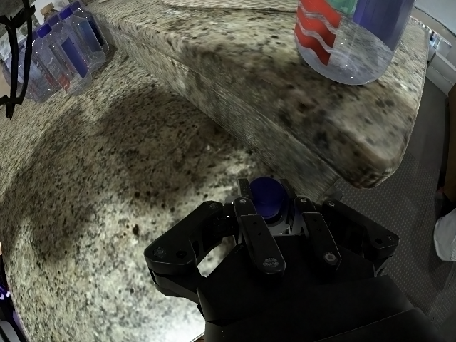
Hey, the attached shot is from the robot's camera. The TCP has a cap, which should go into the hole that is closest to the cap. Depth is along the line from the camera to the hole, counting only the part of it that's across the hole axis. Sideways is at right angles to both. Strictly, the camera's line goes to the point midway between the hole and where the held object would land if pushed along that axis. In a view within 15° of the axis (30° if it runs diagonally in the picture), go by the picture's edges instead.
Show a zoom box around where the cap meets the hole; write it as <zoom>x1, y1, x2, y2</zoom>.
<zoom>230, 140, 330, 240</zoom>
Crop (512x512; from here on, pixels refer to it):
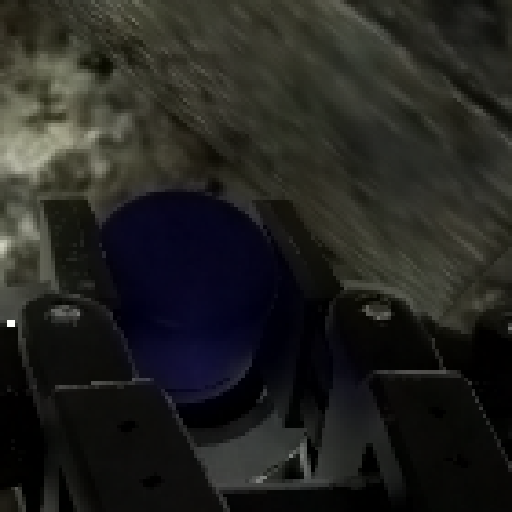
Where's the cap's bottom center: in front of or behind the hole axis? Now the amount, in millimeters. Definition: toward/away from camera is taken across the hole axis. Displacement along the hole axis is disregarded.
3.9 mm in front
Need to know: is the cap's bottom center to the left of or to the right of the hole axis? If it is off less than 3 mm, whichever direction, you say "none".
left
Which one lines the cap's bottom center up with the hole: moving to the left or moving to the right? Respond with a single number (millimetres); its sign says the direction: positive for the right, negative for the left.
5.4
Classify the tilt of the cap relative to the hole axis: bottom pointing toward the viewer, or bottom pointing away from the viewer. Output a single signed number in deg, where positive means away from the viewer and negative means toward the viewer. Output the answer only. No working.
-19.0
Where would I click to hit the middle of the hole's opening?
(196, 347)
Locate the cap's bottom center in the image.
(169, 329)
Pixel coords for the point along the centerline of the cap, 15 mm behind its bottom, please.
(183, 272)
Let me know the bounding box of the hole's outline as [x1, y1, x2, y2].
[112, 269, 278, 429]
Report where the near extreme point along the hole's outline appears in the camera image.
(168, 424)
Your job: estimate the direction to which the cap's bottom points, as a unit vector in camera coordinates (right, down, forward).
[0.00, 0.70, 0.71]
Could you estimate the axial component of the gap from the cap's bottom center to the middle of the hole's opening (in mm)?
17.8
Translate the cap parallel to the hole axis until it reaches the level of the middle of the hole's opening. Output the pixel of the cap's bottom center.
(161, 357)
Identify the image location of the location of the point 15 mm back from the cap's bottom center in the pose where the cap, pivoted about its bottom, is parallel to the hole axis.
(177, 300)
